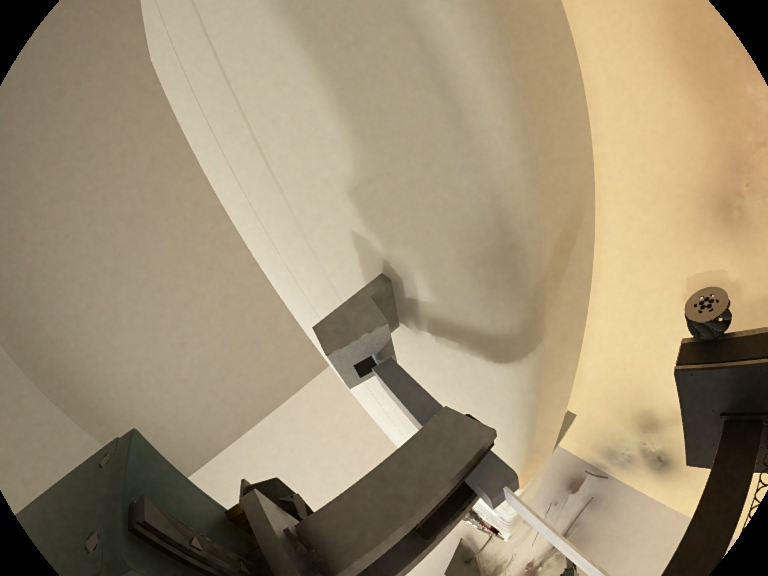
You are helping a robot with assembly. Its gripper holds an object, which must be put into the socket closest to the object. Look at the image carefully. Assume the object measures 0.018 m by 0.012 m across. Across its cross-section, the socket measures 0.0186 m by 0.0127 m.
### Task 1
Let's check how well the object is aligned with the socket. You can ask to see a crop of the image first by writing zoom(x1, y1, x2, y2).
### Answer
zoom(330, 330, 460, 460)
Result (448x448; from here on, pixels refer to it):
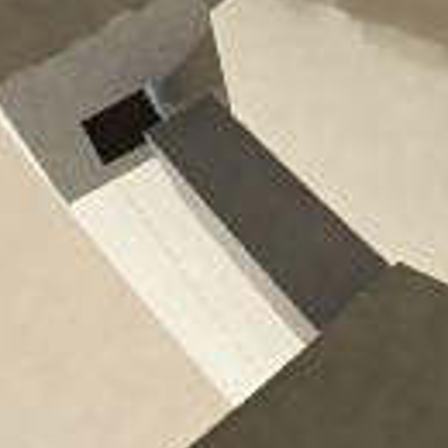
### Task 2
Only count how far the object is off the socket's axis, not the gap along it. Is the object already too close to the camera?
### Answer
No
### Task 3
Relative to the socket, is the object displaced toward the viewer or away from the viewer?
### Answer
Away from the viewer
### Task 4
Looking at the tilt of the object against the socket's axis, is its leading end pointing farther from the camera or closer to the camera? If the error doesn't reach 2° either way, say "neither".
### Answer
Farther
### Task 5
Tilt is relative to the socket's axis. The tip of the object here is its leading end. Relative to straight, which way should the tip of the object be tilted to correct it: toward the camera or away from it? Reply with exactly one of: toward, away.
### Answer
toward
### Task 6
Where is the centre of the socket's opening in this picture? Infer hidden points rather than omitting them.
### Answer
(126, 126)
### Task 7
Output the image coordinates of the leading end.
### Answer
(187, 139)
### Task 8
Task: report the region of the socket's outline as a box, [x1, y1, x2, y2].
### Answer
[79, 82, 169, 166]
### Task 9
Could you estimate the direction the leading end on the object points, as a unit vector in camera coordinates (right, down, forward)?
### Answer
[-0.41, -0.23, 0.88]
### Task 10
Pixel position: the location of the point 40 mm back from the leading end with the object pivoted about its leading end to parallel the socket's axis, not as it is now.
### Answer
(319, 341)
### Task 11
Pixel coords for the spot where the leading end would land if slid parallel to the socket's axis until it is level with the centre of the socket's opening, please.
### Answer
(172, 115)
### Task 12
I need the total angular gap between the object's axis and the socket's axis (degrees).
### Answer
29°
